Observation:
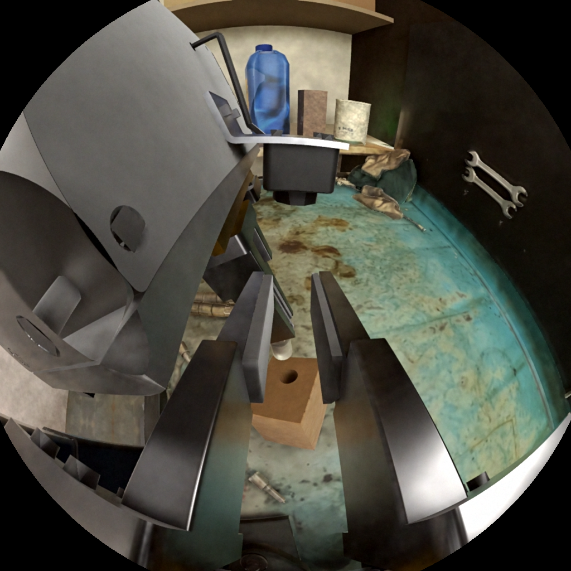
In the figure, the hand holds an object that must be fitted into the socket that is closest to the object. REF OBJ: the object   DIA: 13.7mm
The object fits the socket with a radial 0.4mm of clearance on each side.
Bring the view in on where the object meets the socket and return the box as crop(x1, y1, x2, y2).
crop(250, 310, 350, 410)
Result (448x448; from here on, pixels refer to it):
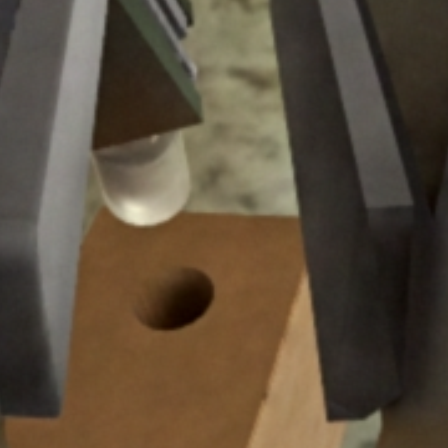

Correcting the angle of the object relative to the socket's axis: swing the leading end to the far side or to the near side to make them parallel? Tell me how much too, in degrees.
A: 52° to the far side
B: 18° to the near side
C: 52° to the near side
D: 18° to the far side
B

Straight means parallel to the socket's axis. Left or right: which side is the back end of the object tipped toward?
Right

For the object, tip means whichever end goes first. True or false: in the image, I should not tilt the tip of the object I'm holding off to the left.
True
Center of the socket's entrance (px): (173, 297)
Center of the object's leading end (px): (147, 188)
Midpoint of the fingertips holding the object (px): (141, 70)
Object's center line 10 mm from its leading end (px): (138, 154)
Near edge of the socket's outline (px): (184, 327)
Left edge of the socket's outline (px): (133, 313)
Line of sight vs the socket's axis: 43°
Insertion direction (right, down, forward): [0.27, 0.87, 0.41]
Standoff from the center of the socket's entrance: 25.2 mm
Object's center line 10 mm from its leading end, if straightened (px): (129, 142)
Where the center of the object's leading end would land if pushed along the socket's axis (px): (186, 288)
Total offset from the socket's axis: 2.9 mm
